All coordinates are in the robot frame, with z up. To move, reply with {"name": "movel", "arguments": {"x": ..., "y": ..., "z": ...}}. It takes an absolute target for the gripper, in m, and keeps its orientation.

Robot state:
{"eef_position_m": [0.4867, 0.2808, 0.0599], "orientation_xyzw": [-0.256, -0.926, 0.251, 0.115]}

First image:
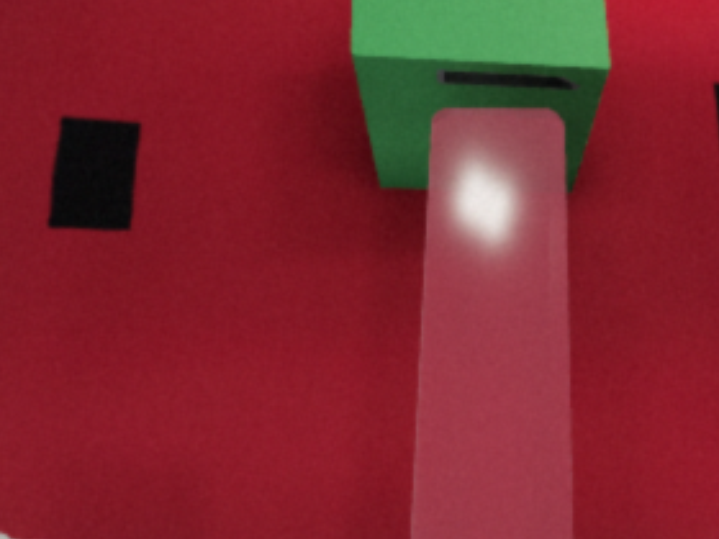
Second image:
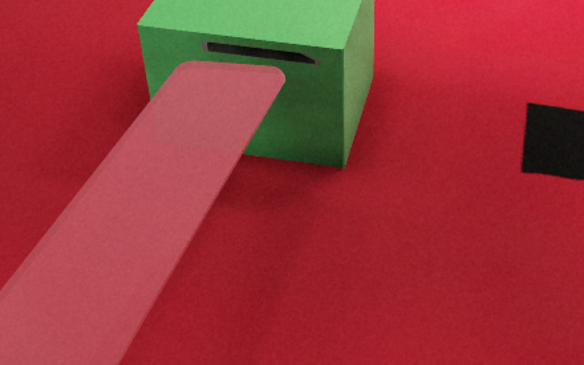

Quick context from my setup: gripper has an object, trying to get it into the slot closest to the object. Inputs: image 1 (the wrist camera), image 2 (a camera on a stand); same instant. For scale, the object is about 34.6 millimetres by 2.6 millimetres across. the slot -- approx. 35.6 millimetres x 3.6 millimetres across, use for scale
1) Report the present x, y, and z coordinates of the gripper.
[0.4867, 0.2808, 0.0599]
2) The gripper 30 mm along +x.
{"name": "movel", "arguments": {"x": 0.5167, "y": 0.2808, "z": 0.0599}}
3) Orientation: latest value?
[-0.256, -0.926, 0.251, 0.115]
